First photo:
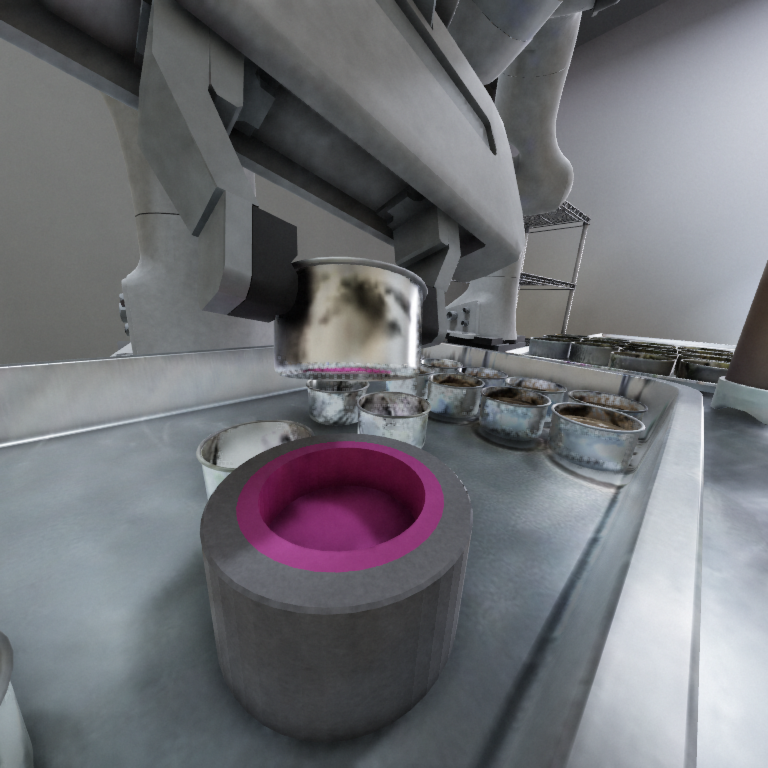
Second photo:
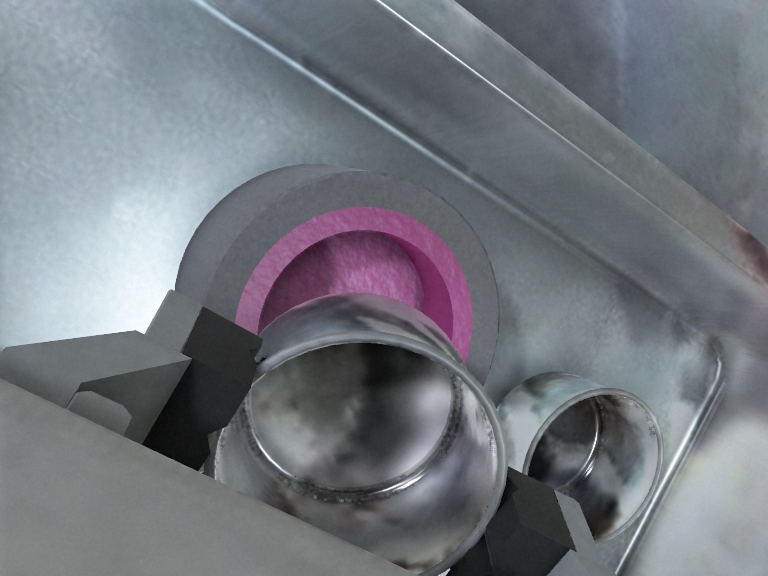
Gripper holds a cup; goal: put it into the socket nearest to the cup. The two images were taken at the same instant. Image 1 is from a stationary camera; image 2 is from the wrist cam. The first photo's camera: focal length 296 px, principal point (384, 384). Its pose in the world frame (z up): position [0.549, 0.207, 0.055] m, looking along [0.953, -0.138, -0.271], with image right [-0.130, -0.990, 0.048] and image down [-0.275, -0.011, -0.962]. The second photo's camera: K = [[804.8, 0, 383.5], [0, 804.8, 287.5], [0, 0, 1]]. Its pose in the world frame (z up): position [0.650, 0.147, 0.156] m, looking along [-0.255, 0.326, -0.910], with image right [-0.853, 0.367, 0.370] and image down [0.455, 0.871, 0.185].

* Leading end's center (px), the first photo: (349, 377)
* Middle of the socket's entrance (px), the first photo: (344, 486)
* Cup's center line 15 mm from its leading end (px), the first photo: (350, 324)
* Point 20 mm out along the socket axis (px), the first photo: (345, 415)
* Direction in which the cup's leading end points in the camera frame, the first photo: [-0.01, 1.00, -0.05]
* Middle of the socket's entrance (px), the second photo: (359, 333)
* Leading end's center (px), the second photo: (351, 398)
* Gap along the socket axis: 26.4 mm
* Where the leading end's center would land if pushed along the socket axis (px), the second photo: (307, 357)
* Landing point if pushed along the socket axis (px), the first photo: (347, 462)
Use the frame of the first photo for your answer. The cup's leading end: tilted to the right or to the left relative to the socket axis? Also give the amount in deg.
0.0 degrees
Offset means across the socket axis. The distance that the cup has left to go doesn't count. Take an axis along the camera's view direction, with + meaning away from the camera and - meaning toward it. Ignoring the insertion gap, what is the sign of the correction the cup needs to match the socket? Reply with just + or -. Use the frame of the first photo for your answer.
-
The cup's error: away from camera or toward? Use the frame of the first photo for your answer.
Away from the camera.
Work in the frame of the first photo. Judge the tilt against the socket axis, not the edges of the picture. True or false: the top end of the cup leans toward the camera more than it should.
False
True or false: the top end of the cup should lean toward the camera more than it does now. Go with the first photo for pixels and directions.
True
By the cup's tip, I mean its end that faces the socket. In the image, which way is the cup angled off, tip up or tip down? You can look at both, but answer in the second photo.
Tip up
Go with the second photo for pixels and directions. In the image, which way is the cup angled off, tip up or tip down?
Tip up
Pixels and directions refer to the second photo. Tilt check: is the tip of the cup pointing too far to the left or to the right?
right
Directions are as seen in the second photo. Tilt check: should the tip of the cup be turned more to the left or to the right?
left
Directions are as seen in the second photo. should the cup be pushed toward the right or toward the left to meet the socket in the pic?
toward the right
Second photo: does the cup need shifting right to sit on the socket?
yes
